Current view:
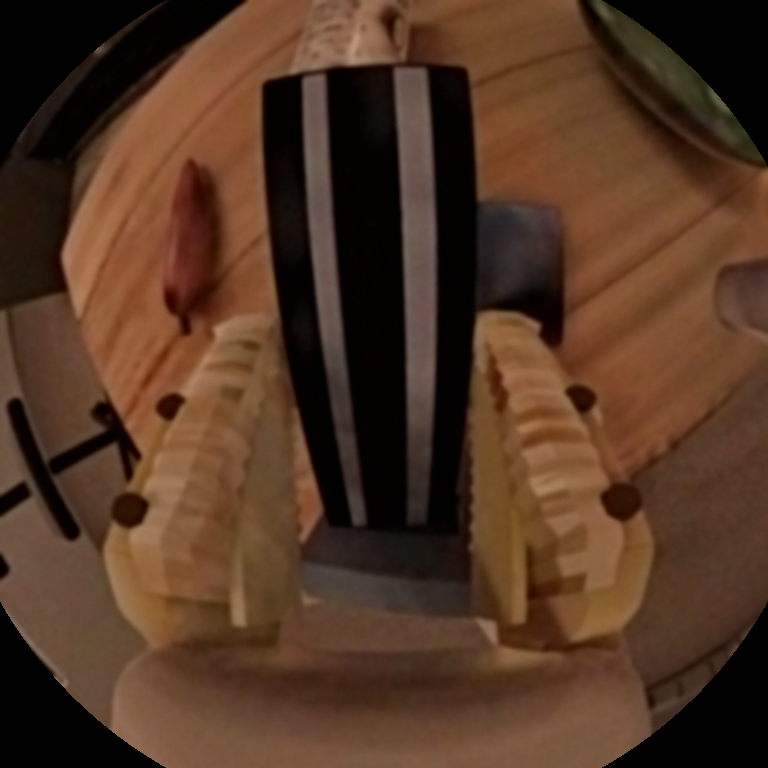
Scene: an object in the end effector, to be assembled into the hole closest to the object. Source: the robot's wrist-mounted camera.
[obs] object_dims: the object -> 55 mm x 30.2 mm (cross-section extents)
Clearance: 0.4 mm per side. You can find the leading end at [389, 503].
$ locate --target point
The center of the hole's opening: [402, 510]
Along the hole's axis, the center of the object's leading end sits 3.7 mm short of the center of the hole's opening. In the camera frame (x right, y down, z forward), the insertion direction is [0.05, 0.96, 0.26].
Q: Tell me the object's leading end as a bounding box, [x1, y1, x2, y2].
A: [328, 478, 451, 528]
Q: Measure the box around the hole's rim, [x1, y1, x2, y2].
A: [337, 488, 461, 535]
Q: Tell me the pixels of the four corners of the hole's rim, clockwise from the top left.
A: [355, 488], [461, 494], [461, 535], [337, 525]
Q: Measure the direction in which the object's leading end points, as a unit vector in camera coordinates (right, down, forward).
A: [0.05, 0.88, 0.47]
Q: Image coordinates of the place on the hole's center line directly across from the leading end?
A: [402, 504]
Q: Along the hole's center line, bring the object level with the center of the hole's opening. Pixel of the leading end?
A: [389, 508]
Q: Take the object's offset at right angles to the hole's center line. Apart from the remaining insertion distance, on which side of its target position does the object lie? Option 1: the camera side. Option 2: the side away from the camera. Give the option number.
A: 2
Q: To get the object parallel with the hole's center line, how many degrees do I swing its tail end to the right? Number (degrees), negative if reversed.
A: 0
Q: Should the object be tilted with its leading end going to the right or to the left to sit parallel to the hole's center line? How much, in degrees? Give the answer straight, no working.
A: 0 degrees
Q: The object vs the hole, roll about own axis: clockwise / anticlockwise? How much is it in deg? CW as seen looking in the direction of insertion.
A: Anticlockwise, 11 degrees
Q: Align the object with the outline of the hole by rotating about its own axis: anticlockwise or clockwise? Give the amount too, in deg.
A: Clockwise, 11 degrees
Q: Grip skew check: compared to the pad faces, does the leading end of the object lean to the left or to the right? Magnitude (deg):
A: 0 degrees
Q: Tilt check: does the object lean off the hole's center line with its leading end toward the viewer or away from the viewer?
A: Away
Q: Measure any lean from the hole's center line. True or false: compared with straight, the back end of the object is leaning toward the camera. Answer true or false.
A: true
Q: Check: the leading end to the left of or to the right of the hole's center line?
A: Left
